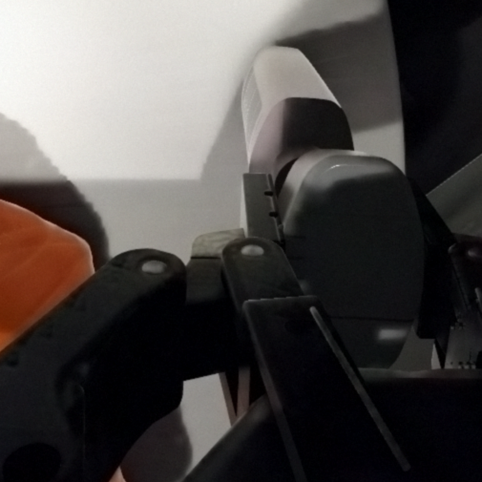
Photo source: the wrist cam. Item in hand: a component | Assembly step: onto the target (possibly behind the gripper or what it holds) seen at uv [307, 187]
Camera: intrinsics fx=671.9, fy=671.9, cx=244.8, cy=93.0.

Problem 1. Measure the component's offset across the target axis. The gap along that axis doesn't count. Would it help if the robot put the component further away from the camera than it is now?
No

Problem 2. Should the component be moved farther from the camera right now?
No

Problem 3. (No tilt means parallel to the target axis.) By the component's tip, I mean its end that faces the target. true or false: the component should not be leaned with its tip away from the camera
true

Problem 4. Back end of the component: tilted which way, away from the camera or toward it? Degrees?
Toward the camera, 12.3°

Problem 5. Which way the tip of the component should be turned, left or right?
It should be turned to the right.

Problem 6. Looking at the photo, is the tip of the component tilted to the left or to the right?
To the left.

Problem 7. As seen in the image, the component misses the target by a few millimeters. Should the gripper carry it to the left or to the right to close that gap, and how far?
To the left, 1.6 mm
